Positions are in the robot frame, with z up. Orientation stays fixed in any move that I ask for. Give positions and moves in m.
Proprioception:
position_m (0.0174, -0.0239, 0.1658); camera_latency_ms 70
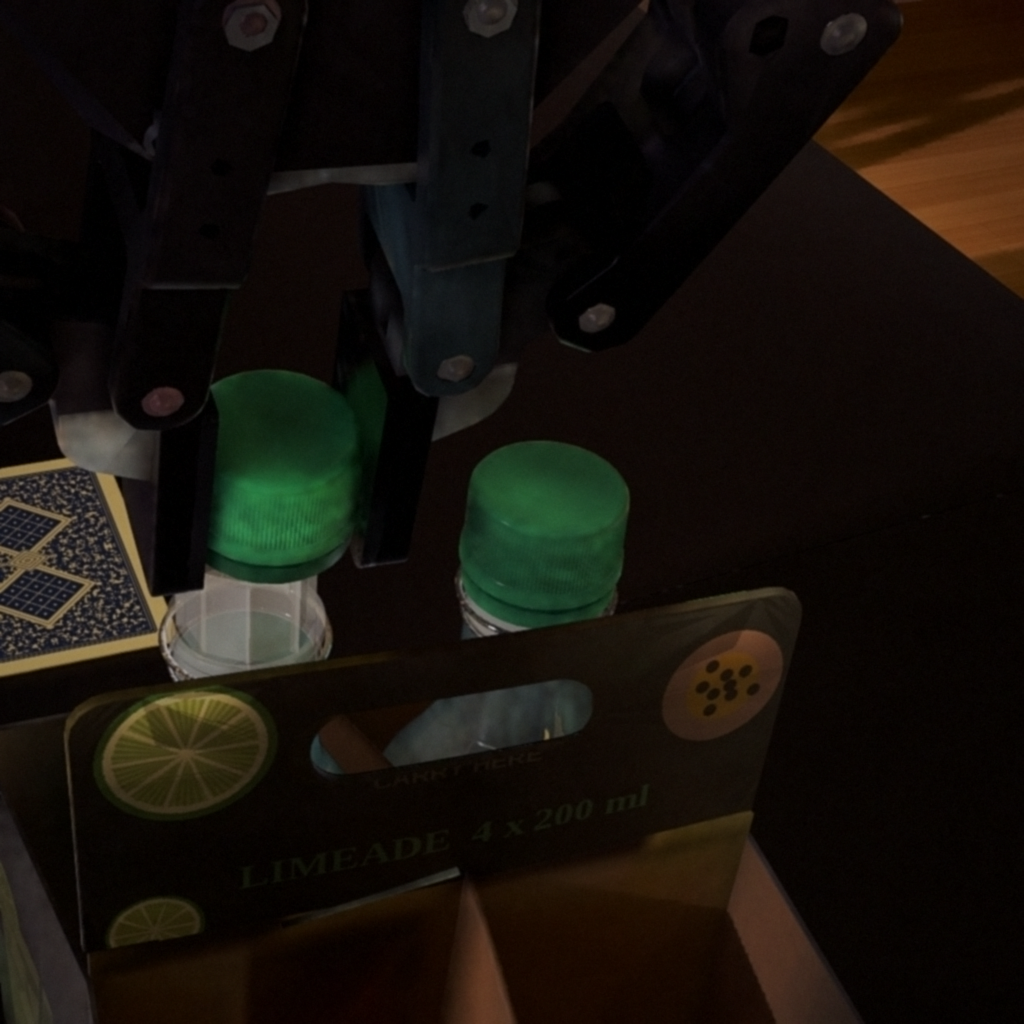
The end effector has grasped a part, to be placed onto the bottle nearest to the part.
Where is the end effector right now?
(0.0174, -0.0239, 0.1658)
